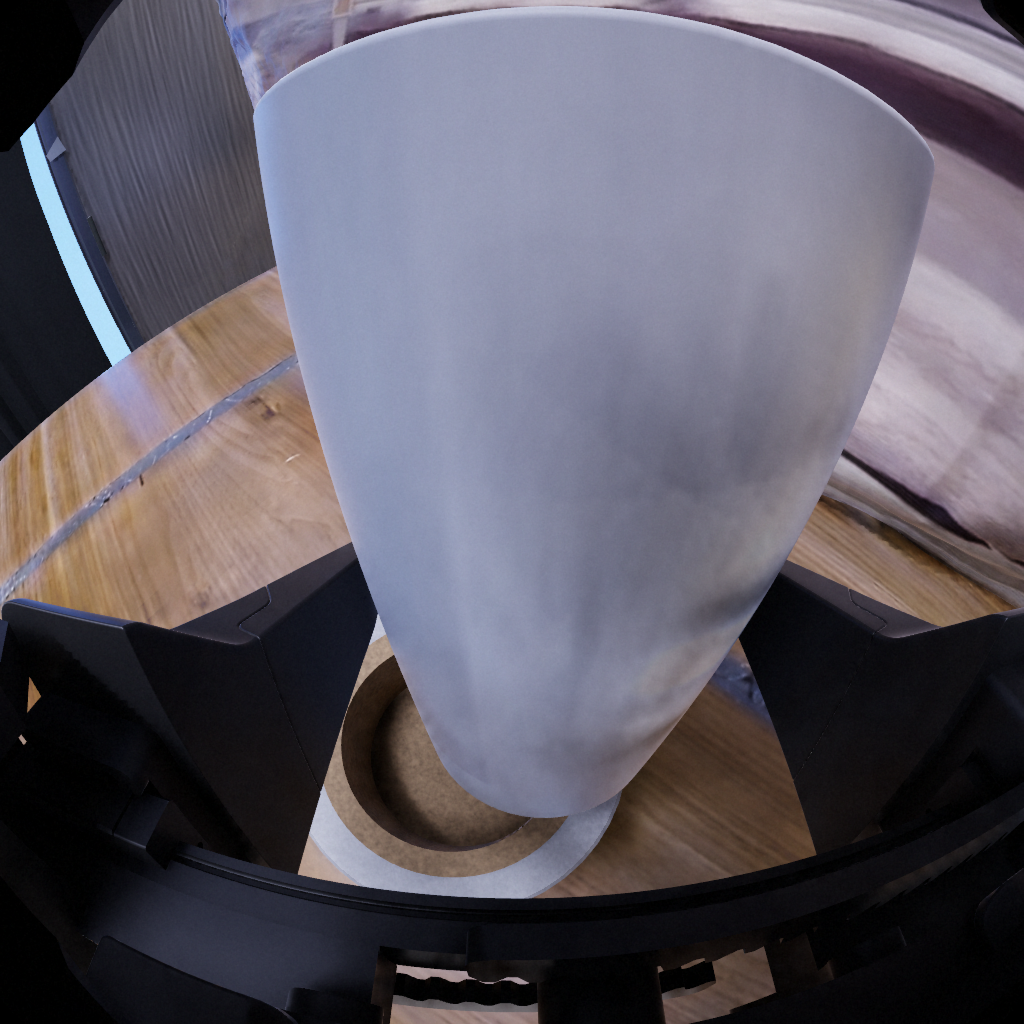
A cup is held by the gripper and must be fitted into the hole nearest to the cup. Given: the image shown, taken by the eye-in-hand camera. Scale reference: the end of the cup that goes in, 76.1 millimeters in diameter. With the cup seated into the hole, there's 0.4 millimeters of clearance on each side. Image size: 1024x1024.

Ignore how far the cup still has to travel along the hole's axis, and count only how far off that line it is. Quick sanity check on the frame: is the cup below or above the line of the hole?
Above
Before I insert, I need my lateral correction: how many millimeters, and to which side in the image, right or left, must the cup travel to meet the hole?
31 mm, left
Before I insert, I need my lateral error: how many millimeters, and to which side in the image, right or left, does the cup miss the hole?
31 mm, right
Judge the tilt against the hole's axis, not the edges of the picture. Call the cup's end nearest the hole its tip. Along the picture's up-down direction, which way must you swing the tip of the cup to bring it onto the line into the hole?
Upward
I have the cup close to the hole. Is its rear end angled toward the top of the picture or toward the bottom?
Top
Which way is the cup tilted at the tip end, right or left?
Left
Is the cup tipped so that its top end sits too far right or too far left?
right
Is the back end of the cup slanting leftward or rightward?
It slants rightward.
